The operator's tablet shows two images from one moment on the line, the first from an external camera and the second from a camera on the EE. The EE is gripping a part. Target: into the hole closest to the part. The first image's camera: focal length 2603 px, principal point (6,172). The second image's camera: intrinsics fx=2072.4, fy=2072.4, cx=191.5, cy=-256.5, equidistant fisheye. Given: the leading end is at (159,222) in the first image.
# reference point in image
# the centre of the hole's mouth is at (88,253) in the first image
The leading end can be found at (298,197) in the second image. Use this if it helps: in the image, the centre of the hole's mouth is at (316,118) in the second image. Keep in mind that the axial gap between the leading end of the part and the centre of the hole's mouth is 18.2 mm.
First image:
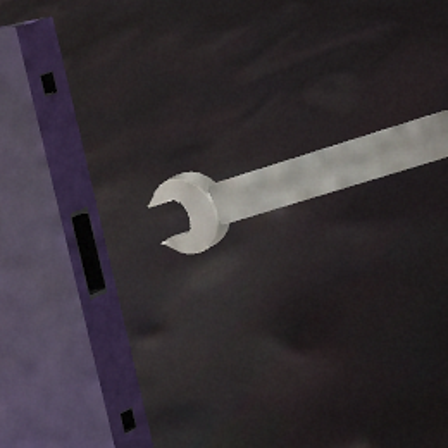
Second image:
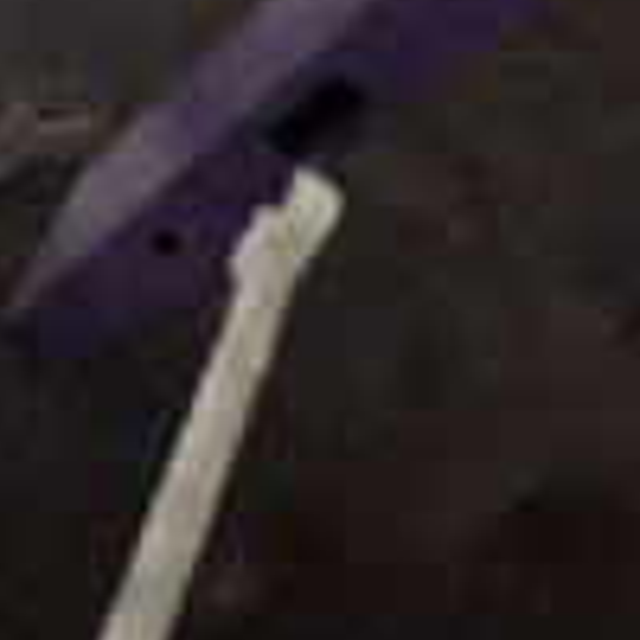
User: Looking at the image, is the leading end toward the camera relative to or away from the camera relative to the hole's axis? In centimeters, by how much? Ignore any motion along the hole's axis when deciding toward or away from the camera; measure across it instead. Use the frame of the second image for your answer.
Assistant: Toward, 0.4 cm
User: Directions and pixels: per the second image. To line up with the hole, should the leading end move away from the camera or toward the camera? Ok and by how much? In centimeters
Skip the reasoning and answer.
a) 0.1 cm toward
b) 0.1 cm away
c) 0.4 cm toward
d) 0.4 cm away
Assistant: d
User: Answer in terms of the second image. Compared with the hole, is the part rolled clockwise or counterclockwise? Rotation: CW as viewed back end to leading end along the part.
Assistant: Counterclockwise
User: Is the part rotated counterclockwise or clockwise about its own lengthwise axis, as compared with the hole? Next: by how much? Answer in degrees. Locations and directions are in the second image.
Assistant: Counterclockwise, 3.8°
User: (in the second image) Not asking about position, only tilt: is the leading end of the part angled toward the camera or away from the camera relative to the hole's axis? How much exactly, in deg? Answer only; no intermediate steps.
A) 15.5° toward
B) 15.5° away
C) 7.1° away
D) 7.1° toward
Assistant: C
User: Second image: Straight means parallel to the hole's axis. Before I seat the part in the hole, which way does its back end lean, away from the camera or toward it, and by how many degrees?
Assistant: Toward the camera, by 7.1 degrees.
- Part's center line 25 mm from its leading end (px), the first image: (261,190)
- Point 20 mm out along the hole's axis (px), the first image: (170,241)
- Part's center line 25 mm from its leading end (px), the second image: (251,326)
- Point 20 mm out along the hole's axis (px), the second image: (271,220)
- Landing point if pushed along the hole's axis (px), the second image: (337,104)
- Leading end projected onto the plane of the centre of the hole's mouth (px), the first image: (85,233)
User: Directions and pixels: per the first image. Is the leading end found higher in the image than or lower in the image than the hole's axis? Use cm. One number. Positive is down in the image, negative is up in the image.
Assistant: -0.4
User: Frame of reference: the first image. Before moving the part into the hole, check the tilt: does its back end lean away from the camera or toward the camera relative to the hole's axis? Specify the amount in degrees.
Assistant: Toward, 1.9°
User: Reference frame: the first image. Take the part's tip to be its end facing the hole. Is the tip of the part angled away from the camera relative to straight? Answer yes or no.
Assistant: yes
